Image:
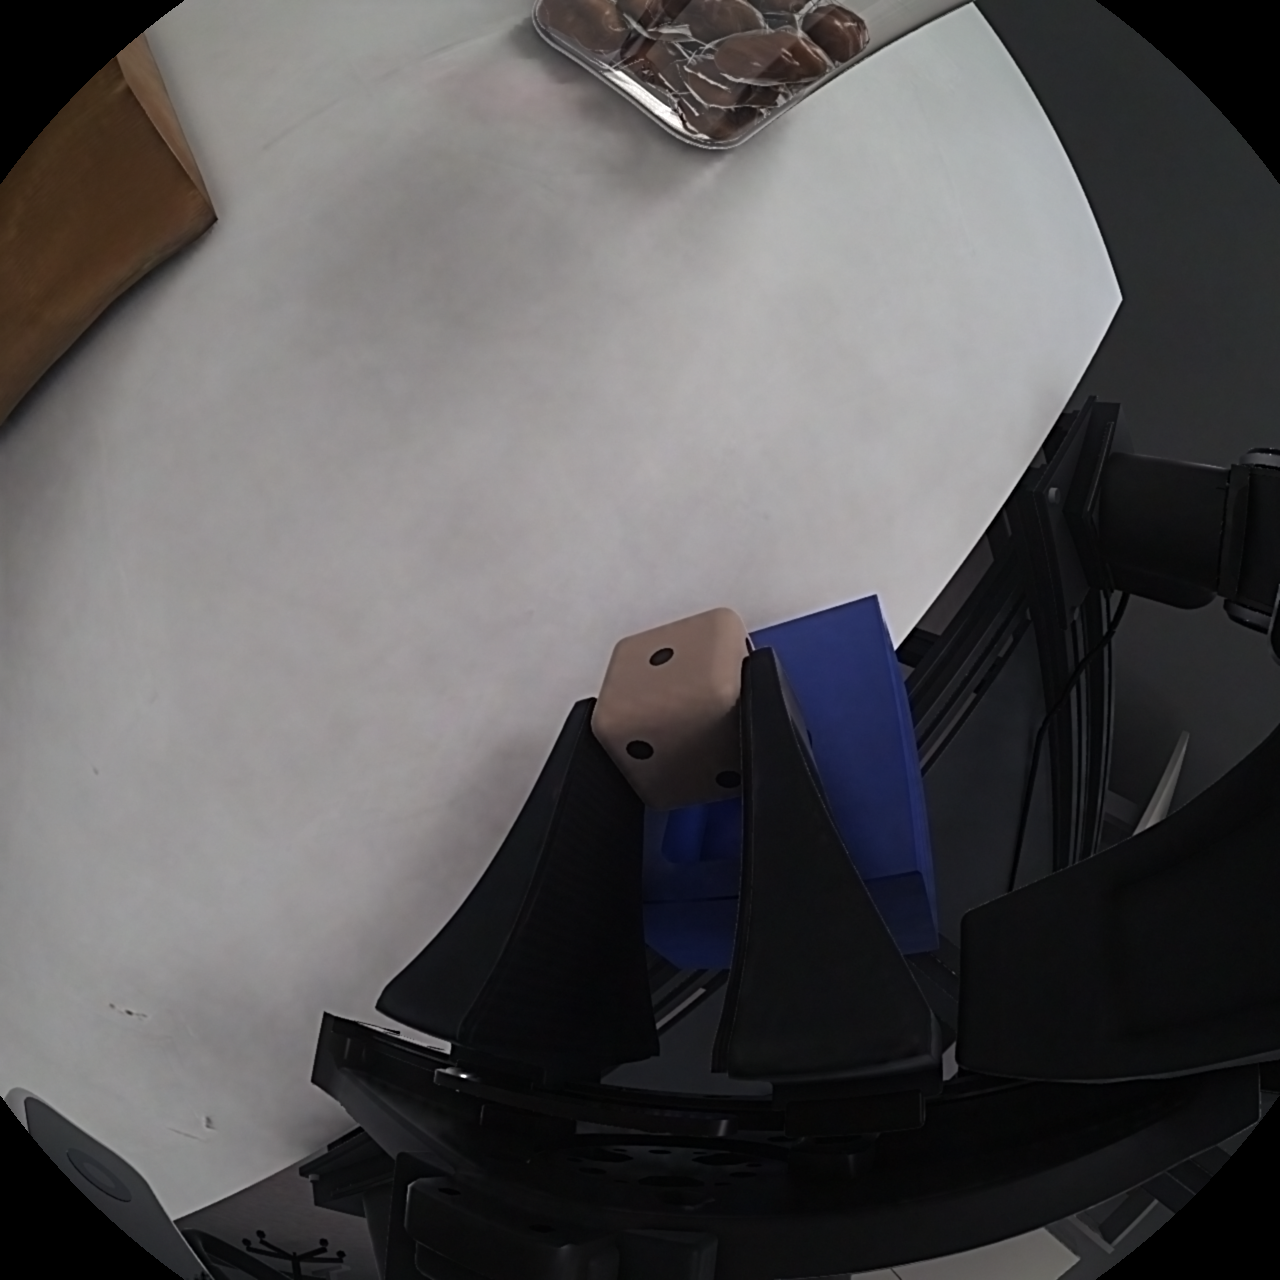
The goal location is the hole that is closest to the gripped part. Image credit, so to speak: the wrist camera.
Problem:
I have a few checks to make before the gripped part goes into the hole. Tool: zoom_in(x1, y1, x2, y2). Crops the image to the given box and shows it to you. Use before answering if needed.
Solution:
zoom_in(600, 630, 900, 930)
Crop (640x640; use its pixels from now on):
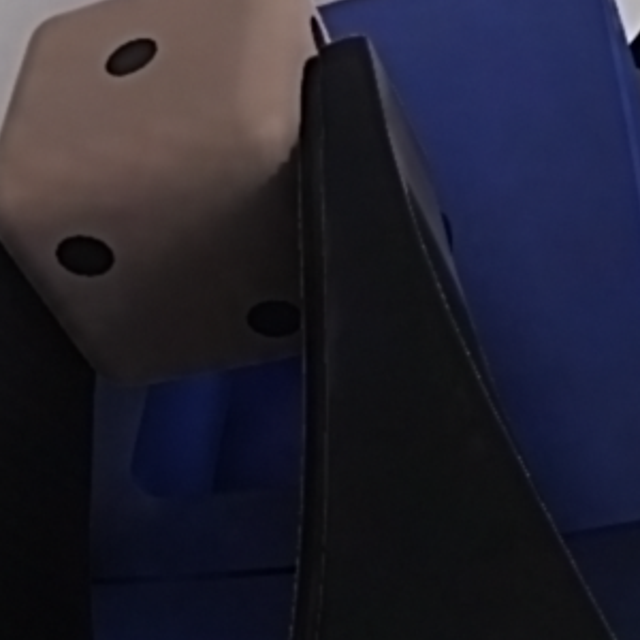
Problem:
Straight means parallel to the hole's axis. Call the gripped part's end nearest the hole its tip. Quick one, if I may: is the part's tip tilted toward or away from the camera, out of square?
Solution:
Away
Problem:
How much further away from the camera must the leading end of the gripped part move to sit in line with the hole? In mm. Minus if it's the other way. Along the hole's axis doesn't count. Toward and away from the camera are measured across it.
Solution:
-3.1
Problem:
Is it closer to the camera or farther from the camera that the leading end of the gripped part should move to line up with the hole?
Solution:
closer
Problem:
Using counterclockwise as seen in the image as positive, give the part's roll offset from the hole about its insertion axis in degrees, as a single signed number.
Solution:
5
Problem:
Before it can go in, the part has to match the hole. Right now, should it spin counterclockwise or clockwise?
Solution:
clockwise
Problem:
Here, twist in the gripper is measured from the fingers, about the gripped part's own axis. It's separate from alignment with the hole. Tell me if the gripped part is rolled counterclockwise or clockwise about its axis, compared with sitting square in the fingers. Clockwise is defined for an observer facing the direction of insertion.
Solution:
counterclockwise
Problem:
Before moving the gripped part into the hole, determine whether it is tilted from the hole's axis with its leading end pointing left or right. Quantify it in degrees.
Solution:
3° left
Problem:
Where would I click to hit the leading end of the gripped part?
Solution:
(250, 272)
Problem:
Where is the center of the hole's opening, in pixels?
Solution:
(295, 347)
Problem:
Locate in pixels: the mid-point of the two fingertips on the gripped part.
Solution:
(185, 169)
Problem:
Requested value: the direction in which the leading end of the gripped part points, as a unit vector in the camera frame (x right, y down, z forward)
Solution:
[0.44, 0.77, 0.47]
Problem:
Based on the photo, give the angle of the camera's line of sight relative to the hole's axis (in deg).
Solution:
44
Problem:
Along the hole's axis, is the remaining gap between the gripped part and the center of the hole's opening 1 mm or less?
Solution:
no
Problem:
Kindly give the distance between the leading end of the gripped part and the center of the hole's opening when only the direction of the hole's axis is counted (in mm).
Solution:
10.0
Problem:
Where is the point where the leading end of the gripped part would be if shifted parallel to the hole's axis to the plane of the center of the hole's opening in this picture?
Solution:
(287, 329)
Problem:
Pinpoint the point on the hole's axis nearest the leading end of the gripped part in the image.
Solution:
(258, 291)
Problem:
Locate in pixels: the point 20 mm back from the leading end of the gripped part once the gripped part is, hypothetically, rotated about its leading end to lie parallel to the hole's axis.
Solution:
(164, 139)
